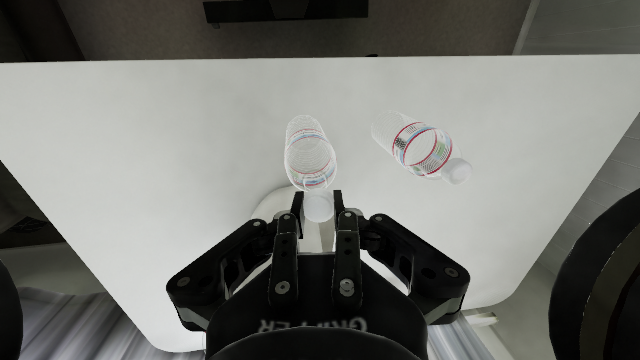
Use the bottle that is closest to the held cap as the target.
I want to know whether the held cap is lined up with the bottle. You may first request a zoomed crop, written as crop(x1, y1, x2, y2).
crop(260, 140, 360, 240)
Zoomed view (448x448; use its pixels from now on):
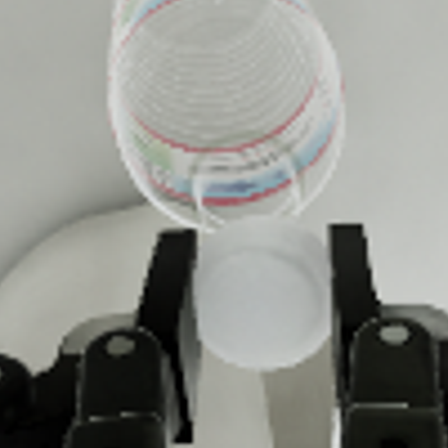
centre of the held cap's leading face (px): (263, 278)
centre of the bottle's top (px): (250, 208)
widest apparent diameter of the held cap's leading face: 146 px
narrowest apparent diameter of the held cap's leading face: 125 px
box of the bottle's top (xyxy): [200, 164, 300, 251]
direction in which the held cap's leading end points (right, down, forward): [0.00, -0.42, 0.91]
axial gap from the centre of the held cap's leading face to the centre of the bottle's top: 27 mm
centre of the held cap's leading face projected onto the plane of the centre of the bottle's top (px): (248, 209)
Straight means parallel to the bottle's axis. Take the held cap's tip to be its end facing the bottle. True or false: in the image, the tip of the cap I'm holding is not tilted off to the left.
True
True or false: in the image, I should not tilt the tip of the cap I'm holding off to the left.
False
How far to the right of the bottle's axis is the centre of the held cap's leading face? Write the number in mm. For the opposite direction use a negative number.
-1
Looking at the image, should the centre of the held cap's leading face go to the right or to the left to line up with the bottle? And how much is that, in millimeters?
1 mm right
